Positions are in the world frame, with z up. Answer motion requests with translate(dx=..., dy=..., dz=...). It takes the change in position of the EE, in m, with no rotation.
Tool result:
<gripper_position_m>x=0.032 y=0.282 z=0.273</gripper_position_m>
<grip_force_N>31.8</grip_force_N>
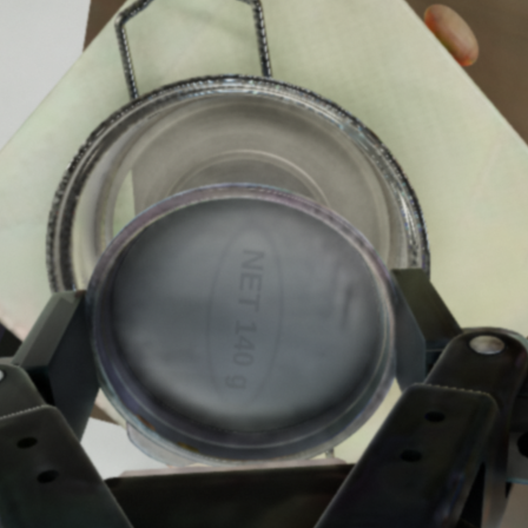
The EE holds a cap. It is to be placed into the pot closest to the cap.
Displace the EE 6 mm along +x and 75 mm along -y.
translate(dx=0.006, dy=-0.075, dz=0.000)
